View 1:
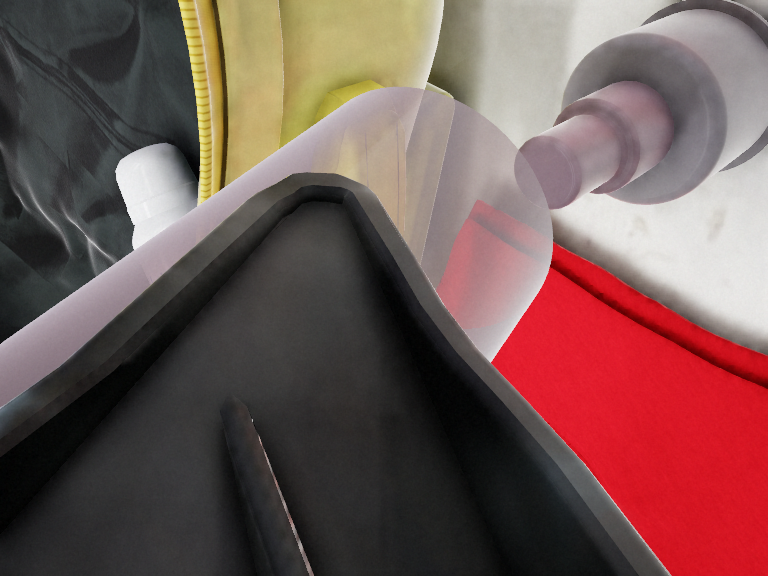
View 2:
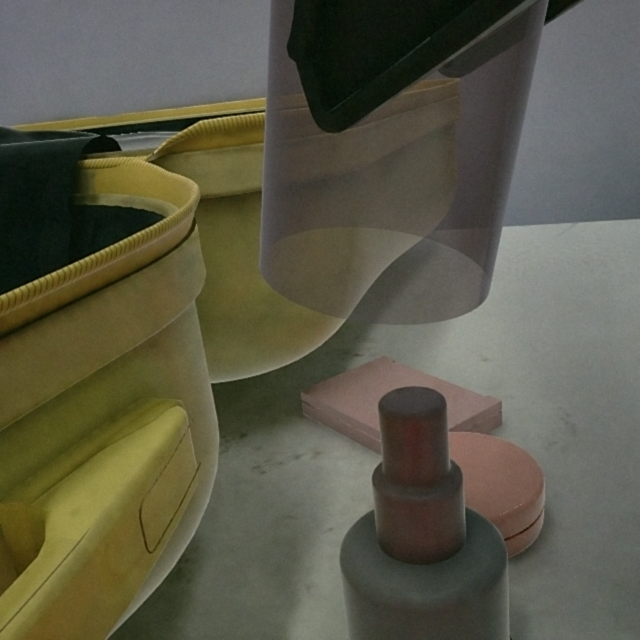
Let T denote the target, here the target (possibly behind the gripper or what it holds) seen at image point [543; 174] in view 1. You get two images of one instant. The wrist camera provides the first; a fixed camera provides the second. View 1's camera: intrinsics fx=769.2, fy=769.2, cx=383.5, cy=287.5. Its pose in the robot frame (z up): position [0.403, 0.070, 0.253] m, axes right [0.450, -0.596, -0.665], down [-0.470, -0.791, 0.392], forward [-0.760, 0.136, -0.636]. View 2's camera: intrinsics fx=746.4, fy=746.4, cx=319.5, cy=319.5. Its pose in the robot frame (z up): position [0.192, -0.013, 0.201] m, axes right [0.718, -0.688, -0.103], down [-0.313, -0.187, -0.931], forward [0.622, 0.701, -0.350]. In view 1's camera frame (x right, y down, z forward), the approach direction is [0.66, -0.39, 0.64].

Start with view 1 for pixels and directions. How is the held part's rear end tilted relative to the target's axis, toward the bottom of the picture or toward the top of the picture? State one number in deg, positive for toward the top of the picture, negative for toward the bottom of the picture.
-12

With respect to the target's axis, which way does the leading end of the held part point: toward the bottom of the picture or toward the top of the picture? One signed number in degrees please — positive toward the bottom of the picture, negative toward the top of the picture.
-12

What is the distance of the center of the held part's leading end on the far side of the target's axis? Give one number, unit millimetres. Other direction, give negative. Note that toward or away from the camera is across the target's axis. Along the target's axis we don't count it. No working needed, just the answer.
5

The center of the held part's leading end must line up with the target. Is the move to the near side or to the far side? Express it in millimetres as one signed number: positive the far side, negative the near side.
-5

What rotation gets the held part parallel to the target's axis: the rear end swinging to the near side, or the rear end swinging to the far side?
far side

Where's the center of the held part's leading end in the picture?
(423, 217)

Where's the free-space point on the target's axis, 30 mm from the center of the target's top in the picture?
(455, 224)

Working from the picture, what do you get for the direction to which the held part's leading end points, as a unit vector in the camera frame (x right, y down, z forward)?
[0.50, -0.54, 0.68]

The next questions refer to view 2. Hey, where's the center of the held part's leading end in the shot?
(374, 269)

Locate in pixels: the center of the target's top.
(411, 398)

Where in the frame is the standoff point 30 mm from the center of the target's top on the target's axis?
(403, 275)

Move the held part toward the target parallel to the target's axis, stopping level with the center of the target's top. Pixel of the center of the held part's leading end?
(384, 399)

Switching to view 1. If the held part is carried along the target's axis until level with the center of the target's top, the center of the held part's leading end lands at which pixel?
(518, 167)
